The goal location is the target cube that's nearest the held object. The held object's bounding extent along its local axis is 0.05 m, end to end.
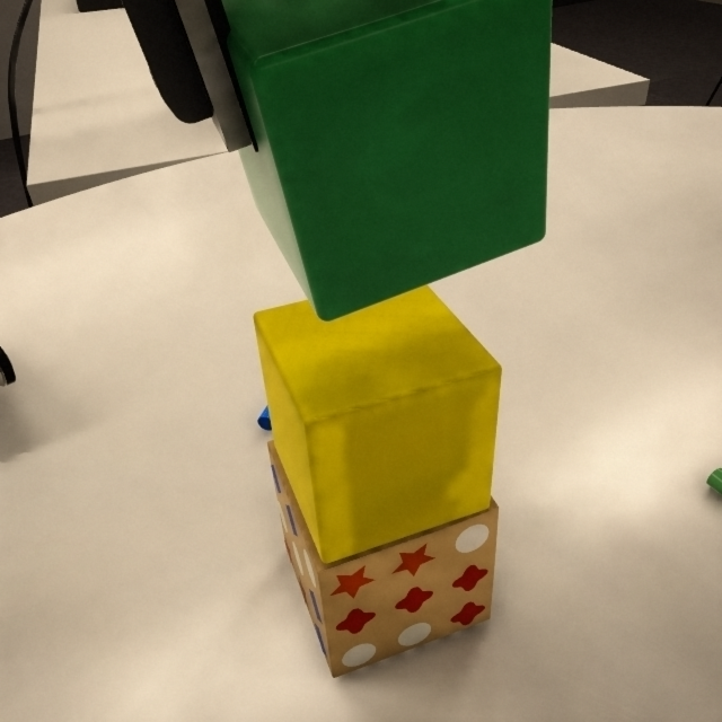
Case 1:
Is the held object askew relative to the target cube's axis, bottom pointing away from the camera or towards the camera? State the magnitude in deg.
away, 7 degrees
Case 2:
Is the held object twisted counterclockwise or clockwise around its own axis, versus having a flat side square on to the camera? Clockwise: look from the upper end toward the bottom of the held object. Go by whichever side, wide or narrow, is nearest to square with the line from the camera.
counterclockwise
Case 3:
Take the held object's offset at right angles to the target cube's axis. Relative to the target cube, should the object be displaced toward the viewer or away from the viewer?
Away from the viewer
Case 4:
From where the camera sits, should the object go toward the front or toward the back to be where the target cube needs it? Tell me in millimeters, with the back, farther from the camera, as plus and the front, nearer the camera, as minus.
+5.5 mm
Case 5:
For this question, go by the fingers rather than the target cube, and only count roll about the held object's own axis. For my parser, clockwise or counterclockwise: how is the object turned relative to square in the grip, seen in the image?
counterclockwise
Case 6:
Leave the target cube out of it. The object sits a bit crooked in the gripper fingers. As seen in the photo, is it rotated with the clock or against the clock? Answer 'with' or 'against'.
against
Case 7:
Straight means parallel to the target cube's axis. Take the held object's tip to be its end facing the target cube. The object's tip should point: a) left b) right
a
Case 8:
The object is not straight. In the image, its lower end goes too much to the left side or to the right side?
right
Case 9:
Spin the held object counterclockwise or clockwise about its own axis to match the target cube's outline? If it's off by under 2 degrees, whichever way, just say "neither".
neither
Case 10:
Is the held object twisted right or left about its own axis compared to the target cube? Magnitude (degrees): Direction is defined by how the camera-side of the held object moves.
0 degrees
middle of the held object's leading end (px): (390, 225)
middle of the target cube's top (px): (369, 336)
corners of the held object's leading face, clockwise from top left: (256, 210), (441, 146), (549, 242), (322, 329)
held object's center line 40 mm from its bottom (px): (361, 37)
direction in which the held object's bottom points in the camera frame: [0.16, 0.71, 0.69]
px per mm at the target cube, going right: 4.0
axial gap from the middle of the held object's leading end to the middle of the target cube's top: 33.2 mm
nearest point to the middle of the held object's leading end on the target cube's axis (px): (363, 215)
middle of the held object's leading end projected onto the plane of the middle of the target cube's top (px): (393, 348)
